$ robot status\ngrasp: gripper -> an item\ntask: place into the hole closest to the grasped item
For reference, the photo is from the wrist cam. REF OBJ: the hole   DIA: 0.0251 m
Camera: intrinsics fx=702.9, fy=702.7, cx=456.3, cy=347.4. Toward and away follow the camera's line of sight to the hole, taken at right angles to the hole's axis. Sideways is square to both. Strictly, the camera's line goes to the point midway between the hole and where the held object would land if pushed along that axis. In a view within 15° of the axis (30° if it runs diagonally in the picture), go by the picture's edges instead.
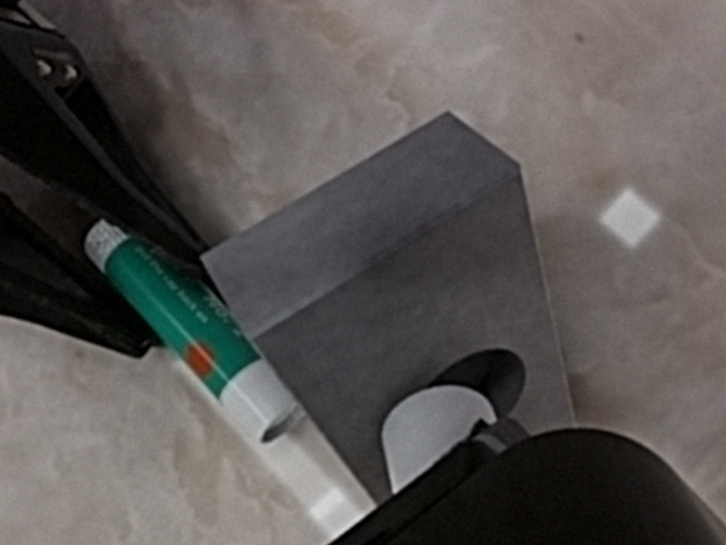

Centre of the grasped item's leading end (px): (439, 428)
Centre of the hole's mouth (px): (469, 404)
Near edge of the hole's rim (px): (444, 369)
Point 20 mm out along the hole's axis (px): (533, 481)
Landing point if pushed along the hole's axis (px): (425, 411)
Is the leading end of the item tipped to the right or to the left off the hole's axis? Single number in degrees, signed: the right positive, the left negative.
14.8
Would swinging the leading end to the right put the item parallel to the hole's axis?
No
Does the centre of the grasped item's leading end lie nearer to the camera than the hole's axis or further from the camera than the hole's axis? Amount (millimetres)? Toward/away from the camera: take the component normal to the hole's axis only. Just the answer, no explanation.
Nearer, 7 mm
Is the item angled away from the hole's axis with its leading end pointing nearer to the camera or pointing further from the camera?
Further
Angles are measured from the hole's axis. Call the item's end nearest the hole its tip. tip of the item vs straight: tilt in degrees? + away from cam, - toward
+11.5°
